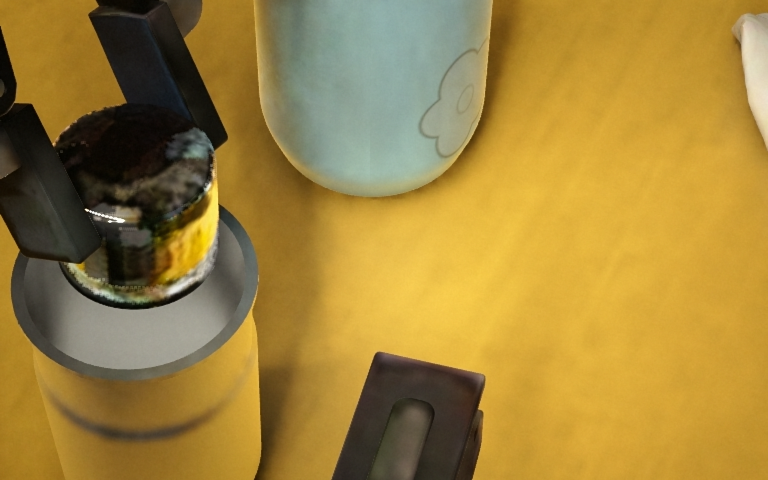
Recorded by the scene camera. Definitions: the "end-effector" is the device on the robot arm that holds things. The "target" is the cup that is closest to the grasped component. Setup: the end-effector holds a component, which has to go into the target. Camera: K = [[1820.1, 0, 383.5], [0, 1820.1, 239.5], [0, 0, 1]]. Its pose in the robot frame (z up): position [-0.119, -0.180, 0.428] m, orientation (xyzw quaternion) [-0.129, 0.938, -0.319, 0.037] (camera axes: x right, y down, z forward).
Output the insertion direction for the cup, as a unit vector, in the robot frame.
[0.00, 0.00, -1.00]
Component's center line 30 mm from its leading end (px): (128, 159)
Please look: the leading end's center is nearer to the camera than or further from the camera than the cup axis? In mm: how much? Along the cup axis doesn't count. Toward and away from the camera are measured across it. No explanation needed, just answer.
Further, 3.3 mm
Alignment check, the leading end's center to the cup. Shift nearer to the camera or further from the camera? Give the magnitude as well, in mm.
Nearer, 3.3 mm
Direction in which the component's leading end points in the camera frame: [-0.03, 0.65, 0.76]
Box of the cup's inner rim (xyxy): [25, 193, 245, 371]
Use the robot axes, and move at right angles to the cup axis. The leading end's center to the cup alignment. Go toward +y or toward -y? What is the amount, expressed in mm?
+y, 3.9 mm
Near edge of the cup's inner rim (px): (149, 370)
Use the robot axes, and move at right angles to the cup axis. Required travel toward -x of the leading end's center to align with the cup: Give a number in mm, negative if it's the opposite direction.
-0.2
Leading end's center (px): (138, 248)
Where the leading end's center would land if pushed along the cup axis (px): (141, 266)
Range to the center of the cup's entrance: 43.1 cm
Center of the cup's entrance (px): (135, 279)
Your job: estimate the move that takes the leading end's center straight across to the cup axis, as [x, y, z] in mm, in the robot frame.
[0.2, 3.9, 0.0]
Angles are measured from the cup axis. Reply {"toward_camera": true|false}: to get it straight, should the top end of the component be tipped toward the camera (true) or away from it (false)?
{"toward_camera": true}
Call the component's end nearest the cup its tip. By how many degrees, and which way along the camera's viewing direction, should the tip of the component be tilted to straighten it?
3° away from the camera
